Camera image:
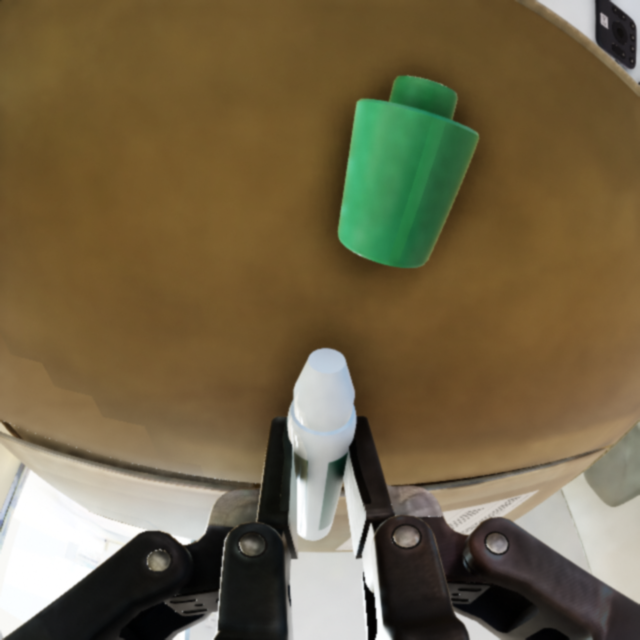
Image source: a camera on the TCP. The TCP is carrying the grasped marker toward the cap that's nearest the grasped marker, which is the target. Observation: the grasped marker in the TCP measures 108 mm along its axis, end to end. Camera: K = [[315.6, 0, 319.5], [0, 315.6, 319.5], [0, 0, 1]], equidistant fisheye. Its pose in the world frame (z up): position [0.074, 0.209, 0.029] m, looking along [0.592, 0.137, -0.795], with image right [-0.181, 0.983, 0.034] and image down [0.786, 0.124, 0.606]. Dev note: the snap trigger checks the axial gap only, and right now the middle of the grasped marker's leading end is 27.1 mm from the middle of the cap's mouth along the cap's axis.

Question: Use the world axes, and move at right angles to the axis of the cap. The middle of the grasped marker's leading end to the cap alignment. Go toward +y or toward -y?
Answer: +y
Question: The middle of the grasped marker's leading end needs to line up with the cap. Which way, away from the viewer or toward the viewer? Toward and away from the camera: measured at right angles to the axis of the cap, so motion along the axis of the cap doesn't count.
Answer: Away
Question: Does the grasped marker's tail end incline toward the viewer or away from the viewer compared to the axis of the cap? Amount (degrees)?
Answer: 0 deg
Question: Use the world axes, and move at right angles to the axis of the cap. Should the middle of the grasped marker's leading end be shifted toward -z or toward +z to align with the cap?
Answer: -z
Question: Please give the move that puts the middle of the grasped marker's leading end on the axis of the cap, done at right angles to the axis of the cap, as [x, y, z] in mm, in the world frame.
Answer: [0.0, 4.6, -1.1]
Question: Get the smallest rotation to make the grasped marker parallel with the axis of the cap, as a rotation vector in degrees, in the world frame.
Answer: [0, 2, -8]
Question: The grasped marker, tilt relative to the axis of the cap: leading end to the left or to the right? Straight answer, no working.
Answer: Left
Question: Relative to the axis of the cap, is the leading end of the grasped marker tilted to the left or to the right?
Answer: Left
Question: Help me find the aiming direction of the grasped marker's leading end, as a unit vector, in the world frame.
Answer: [-0.99, -0.13, -0.04]
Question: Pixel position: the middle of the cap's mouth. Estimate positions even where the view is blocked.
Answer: (383, 245)
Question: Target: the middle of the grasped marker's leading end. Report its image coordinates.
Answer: (326, 360)
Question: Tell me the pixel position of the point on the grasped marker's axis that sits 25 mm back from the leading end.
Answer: (321, 428)
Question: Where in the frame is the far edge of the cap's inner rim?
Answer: (385, 232)
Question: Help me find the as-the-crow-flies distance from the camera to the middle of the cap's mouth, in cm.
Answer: 5.5 cm
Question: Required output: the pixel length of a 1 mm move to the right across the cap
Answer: 5.8
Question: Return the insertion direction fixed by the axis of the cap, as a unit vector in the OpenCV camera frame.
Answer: [0.18, -0.79, -0.59]
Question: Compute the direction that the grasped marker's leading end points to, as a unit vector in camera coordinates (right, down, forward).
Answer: [0.05, -0.82, -0.57]
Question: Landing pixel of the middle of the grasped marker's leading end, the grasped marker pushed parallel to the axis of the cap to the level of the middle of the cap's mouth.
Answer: (358, 243)
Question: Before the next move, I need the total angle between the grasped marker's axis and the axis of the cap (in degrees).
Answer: 8
